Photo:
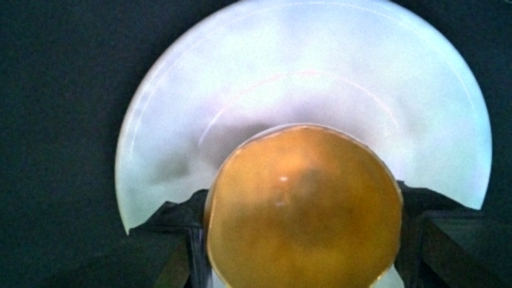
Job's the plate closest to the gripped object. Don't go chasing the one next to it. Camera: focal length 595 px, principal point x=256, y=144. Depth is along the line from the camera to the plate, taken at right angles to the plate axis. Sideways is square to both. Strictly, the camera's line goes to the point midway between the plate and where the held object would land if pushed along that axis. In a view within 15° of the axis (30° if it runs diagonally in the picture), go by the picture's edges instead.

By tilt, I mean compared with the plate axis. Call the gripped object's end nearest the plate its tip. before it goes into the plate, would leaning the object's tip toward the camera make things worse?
no
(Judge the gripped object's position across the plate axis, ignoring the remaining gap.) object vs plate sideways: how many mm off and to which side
6 mm, left
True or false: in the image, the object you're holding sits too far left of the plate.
True
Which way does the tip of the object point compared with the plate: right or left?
Left
